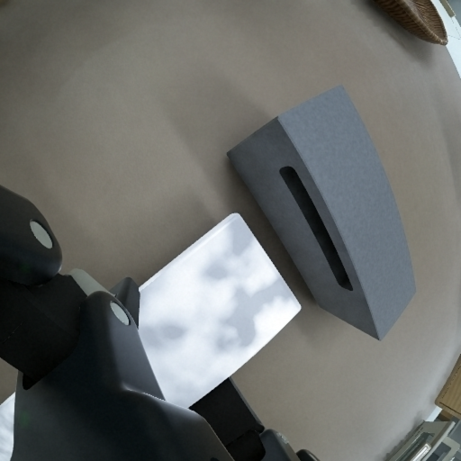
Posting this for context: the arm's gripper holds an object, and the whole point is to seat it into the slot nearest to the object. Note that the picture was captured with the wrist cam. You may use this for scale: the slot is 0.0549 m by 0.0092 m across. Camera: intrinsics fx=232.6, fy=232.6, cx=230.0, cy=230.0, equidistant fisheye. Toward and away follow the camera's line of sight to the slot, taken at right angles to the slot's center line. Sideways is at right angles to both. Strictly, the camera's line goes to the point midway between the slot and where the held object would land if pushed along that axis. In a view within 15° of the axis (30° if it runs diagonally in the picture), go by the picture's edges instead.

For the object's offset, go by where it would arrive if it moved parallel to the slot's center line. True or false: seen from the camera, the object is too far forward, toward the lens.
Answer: False

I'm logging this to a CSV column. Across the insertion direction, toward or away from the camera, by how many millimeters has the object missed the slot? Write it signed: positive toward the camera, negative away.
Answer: -17.3

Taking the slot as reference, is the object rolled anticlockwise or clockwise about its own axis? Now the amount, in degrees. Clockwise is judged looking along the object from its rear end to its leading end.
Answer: 2° anticlockwise

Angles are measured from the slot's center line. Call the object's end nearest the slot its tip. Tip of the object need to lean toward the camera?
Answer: Yes

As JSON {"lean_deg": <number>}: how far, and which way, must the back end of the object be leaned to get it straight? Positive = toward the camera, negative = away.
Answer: {"lean_deg": -5}
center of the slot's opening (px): (321, 235)
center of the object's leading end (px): (271, 264)
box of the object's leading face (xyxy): [232, 210, 304, 308]
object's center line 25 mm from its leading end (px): (225, 306)
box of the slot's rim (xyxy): [277, 164, 354, 292]
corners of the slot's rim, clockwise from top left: (277, 169), (291, 164), (354, 292), (339, 286)
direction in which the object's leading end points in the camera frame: [0.74, -0.61, 0.28]
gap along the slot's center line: 16.1 mm
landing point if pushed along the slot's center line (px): (299, 239)
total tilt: 6°
